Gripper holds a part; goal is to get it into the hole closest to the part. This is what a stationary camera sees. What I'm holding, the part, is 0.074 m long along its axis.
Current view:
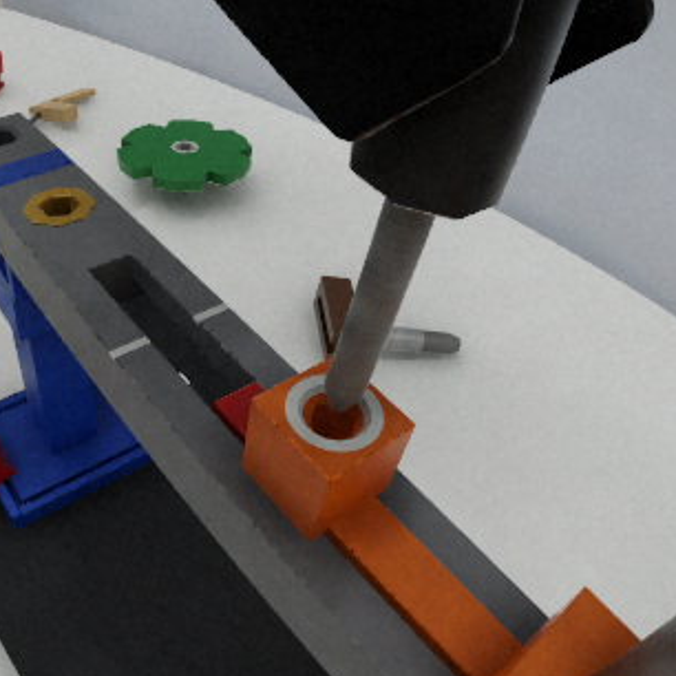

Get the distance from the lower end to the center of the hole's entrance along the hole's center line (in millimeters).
0.7 mm
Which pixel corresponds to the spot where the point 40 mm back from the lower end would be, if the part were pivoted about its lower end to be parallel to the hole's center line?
[401, 165]
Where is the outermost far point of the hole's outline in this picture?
[341, 387]
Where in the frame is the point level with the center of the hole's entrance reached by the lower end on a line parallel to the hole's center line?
[335, 411]
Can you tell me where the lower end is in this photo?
[336, 407]
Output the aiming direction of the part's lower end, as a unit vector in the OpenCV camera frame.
[-0.12, 0.65, 0.75]
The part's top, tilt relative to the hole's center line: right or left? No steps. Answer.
Right
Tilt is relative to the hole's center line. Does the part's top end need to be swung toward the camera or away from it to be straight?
The top end needs to be swung away from the camera.
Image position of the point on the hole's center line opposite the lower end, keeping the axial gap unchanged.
[335, 407]
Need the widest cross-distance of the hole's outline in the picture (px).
67 px
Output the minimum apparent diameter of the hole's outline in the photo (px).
50 px
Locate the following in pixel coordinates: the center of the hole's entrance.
[334, 411]
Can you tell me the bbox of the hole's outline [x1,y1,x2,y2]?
[301, 386, 367, 438]
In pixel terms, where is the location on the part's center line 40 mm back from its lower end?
[420, 177]
